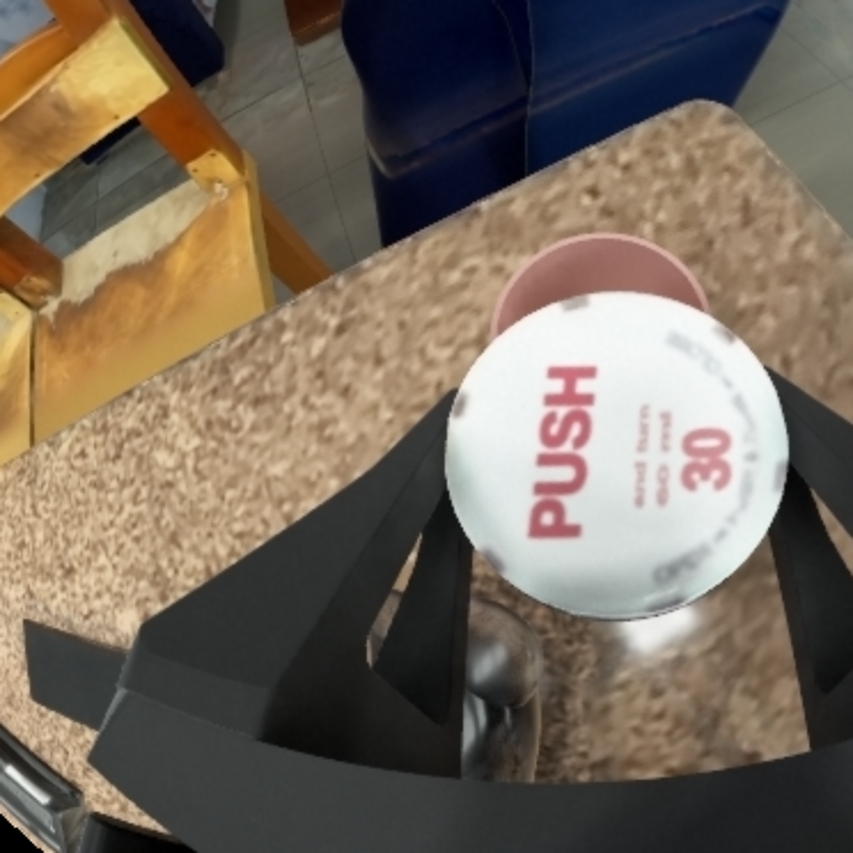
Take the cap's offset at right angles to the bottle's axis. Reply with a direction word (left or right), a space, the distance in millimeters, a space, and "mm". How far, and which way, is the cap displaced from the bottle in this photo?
right 3.0 mm

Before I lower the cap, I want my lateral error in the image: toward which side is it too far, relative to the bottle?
The right.

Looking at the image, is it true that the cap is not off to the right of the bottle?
No

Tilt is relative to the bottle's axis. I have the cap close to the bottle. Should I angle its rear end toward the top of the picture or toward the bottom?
Bottom

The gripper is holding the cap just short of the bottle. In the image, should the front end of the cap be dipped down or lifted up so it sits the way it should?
up

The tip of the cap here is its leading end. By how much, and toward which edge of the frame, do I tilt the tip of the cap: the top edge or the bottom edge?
6° toward the top edge

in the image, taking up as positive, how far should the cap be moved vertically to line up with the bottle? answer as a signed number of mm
+30.7 mm

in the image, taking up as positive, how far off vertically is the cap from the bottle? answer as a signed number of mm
-30.7 mm
